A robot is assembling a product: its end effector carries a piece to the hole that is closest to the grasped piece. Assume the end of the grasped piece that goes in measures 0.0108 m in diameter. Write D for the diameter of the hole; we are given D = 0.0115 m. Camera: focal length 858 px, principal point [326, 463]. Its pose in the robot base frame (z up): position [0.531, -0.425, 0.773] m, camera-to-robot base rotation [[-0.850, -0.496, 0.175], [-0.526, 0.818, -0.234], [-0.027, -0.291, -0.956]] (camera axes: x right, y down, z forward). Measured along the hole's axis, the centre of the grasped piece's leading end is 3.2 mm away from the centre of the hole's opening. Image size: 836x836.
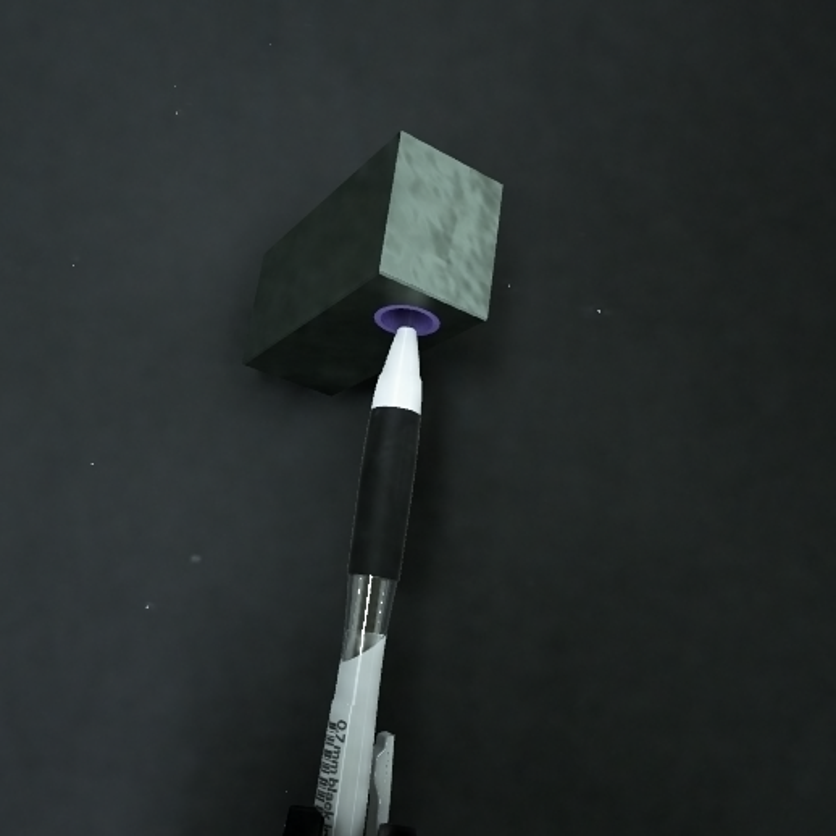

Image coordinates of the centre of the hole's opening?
[406, 321]
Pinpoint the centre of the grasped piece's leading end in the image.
[407, 329]
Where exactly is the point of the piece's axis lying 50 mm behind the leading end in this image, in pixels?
[375, 562]
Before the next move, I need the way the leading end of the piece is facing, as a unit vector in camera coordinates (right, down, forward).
[0.15, -0.97, 0.19]
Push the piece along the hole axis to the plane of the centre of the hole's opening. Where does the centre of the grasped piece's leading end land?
[409, 316]
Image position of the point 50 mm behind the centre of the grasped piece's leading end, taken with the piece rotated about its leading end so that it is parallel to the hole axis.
[374, 558]
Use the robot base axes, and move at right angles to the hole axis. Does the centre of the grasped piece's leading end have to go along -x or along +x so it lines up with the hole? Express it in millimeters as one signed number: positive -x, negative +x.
0
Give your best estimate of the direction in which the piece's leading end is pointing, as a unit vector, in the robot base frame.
[0.39, -0.92, 0.09]
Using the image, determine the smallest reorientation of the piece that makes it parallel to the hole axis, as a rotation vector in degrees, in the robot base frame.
[5, 2, 0]
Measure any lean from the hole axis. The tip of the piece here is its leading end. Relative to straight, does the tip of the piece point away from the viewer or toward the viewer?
toward
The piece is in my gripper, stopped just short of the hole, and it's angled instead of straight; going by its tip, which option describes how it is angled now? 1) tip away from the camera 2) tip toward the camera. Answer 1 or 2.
2
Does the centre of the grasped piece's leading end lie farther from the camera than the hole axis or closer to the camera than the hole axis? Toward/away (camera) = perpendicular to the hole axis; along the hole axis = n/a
Closer
